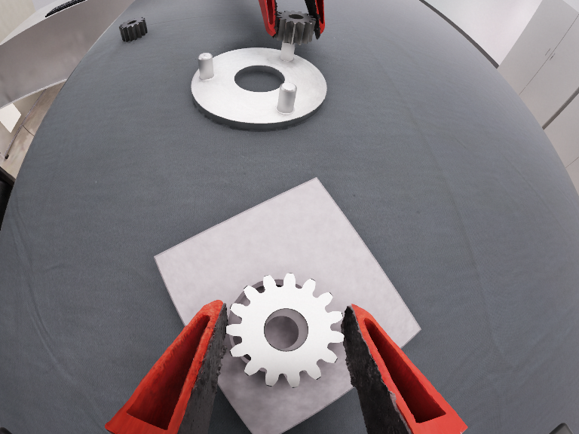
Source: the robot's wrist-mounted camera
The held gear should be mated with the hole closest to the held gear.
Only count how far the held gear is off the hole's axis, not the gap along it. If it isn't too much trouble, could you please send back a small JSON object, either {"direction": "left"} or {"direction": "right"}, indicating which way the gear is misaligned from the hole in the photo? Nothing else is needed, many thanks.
{"direction": "right"}
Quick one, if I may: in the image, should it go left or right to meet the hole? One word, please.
left
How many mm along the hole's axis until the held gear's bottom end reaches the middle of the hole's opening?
Hard to tell from nearly end-on: probably 0 to 13 mm. A look from the side would settle it.
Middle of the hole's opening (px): (276, 326)
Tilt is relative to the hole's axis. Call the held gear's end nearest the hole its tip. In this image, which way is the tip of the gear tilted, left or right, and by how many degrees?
Right, 2 degrees
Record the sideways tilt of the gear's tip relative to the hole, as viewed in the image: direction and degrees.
Right, 2°
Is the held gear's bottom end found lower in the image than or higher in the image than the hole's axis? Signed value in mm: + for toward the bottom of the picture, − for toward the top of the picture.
3
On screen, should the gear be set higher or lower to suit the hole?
higher
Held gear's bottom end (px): (281, 332)
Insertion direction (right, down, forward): [-0.13, 0.42, 0.90]
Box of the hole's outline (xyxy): [227, 279, 323, 373]
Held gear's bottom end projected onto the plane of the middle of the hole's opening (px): (280, 332)
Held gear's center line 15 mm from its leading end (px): (284, 331)
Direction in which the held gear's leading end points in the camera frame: [-0.09, 0.46, 0.88]
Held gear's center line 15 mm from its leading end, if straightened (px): (285, 332)
